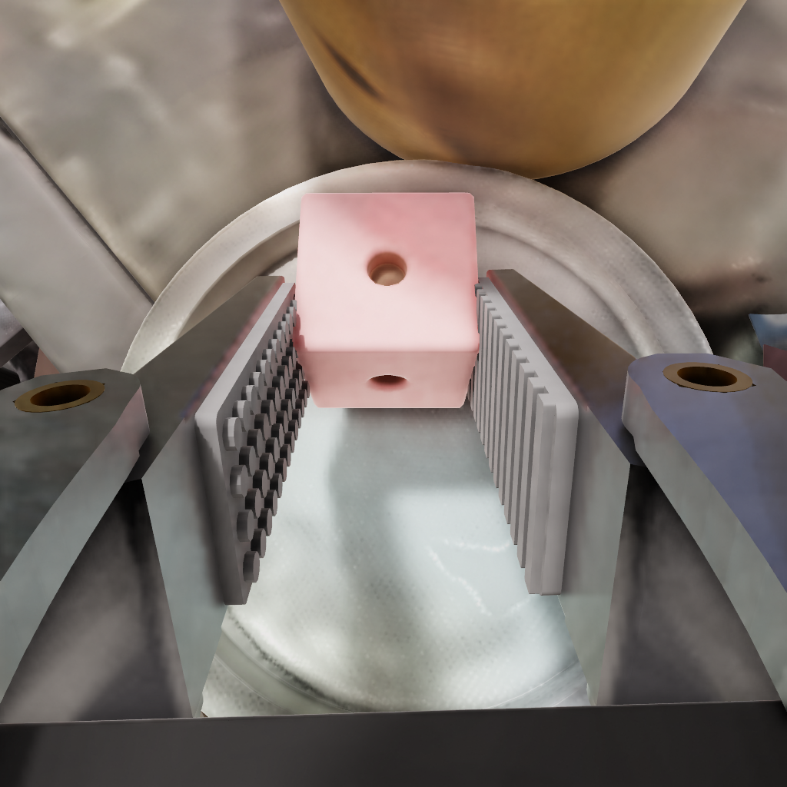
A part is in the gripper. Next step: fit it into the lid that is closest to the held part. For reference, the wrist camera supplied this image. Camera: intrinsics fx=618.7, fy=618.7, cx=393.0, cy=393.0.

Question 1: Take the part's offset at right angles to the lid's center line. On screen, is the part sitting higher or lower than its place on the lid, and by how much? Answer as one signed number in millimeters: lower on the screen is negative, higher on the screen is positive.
+20.4 mm
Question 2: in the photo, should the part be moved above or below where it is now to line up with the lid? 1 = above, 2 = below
2
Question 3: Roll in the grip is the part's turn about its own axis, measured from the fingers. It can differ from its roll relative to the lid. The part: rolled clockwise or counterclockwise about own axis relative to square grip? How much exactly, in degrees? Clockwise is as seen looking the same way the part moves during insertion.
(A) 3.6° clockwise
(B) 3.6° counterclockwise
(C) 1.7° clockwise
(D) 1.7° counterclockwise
C
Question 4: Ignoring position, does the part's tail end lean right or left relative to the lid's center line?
Right
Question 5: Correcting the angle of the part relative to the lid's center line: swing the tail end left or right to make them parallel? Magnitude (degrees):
Left, 4.6°
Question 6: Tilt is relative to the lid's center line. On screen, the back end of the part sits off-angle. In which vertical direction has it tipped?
Up
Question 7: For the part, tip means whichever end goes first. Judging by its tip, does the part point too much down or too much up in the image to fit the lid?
down
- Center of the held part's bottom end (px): (389, 341)
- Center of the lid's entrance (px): (405, 443)
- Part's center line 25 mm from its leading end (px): (387, 279)
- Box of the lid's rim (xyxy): [142, 197, 687, 740]
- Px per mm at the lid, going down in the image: 4.8
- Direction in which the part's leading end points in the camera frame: [0.01, 0.34, 0.94]
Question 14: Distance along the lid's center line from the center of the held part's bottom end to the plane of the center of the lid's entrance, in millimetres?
Can't tell exactly when looking along the axis: probably 0 to 8 mm. A look from the side would help.
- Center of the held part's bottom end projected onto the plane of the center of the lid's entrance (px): (391, 348)
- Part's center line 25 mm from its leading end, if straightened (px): (375, 298)
